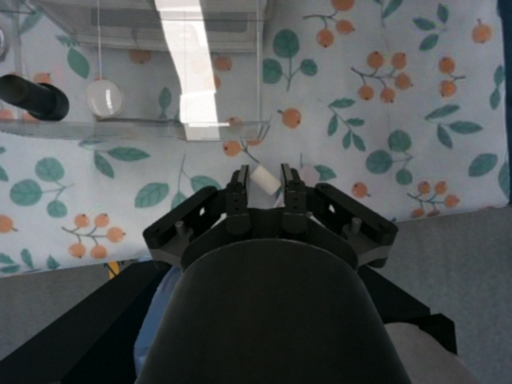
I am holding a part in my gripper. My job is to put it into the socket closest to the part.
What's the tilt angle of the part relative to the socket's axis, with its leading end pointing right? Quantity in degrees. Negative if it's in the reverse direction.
3.4
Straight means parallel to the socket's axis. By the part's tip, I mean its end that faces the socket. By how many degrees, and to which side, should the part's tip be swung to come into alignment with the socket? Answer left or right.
3.4 degrees, left
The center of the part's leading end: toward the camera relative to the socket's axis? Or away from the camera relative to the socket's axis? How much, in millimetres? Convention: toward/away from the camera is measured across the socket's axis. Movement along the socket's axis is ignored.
Hard to tell from this view: probably between 11.0 mm toward and 8.0 mm away. A closer look or another angle would help.
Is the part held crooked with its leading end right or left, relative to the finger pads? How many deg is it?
right, 46.4°
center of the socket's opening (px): (282, 201)
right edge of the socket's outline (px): (289, 195)
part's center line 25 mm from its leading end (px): (256, 172)
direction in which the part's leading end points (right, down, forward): [0.75, 0.66, 0.10]
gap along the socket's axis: 11.6 mm
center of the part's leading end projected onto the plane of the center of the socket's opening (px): (284, 198)
